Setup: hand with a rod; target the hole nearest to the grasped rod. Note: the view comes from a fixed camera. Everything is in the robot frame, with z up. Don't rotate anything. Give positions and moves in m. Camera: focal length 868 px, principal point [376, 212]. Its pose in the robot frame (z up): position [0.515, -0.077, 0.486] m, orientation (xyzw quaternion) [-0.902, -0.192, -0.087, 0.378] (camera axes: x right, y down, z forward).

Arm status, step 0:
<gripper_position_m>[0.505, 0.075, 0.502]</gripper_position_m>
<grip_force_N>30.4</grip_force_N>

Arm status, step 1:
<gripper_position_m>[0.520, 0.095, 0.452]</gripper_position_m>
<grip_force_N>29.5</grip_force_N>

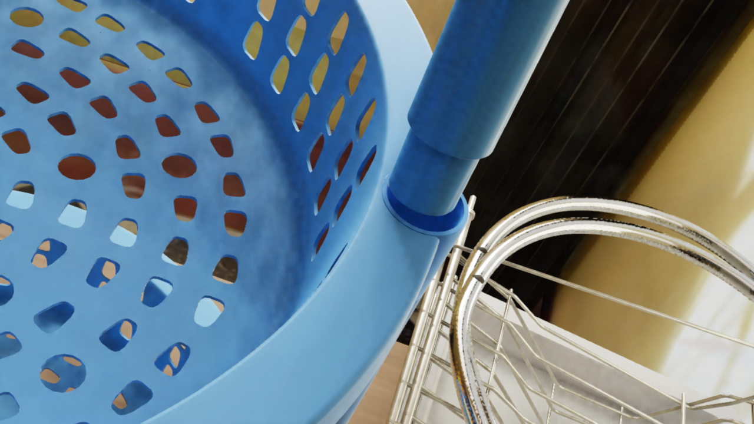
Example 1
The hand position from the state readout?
[0.520, 0.095, 0.452]

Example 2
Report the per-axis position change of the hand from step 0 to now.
[0.015, 0.020, -0.050]

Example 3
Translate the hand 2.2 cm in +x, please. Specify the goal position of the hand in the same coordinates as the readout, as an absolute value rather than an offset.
[0.542, 0.095, 0.452]
